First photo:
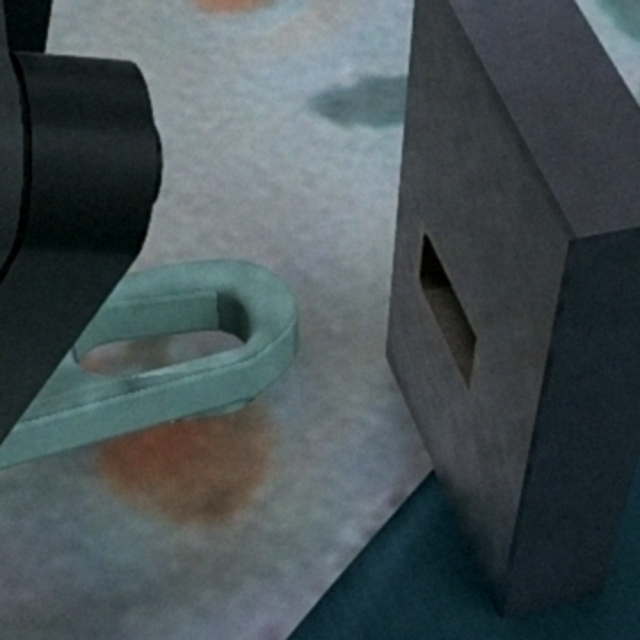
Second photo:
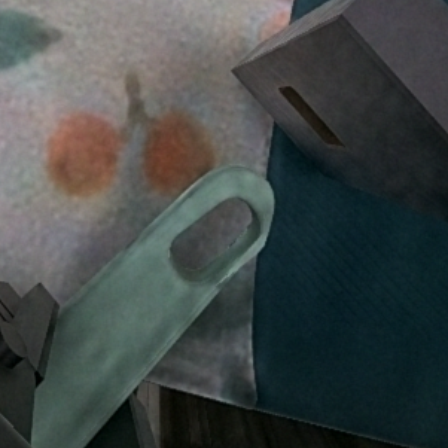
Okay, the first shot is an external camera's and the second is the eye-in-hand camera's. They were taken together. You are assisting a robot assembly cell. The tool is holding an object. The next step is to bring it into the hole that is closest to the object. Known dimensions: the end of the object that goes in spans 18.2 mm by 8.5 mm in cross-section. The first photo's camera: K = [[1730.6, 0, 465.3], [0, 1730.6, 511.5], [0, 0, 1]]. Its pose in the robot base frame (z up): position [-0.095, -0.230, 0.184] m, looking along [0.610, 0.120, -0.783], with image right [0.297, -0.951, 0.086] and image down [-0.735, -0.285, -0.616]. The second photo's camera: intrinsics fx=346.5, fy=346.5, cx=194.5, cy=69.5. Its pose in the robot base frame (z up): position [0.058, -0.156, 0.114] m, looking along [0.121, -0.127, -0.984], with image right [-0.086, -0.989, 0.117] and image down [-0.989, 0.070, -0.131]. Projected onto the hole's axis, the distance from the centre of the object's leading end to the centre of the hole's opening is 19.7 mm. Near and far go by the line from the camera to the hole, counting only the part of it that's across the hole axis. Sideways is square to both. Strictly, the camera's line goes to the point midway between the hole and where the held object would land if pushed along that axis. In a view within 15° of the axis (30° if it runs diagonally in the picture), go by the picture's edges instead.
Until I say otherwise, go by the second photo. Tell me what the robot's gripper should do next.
Shift the object 0.0020 m up in the image and 0.0045 m away from the camera. Then slide it straight in.

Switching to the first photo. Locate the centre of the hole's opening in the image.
[446, 308]

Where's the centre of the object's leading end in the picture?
[296, 312]

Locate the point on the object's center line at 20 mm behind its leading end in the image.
[131, 348]

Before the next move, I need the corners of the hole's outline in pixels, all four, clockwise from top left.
[424, 226], [476, 337], [469, 391], [418, 281]

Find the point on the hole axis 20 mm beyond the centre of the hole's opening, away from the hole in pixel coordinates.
[292, 338]

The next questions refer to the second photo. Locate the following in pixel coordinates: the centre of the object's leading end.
[261, 176]

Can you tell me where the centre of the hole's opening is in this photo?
[309, 116]

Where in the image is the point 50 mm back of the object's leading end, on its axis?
[91, 348]

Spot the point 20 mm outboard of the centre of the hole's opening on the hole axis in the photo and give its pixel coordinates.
[253, 171]

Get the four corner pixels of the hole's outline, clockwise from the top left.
[276, 88], [291, 85], [346, 147], [325, 143]

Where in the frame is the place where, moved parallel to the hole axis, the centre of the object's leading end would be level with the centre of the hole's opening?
[320, 117]

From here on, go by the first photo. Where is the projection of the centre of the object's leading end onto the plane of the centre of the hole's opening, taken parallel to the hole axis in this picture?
[450, 282]
